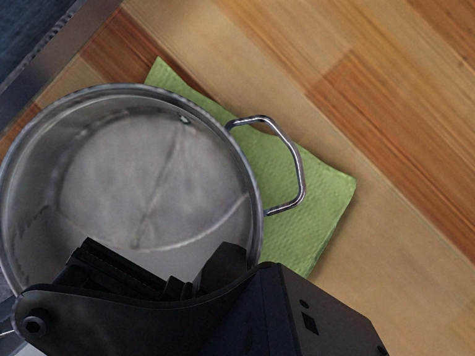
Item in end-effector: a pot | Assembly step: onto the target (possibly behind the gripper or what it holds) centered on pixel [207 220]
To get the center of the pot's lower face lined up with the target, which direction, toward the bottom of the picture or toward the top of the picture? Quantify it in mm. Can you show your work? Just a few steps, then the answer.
Leading end at (149, 211), target at (207, 220)
Gap along the axis ≈ 13.2 mm
Pushed straight on, it lands at (156, 206)
Its miss has a component of 13.5 px toward the top of the picture
Scale that way ≈ 2.16 px/mm
Offset = 13.5 / 2.16 = 6.2 mm
Answer: down, 6.2 mm

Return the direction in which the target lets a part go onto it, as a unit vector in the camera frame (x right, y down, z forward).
[0.04, -0.09, 1.00]

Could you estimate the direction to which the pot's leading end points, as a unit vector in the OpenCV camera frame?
[0.08, -0.07, 0.99]

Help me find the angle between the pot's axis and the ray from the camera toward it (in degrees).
19°

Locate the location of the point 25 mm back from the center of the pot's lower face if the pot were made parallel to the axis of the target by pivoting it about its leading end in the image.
(130, 223)
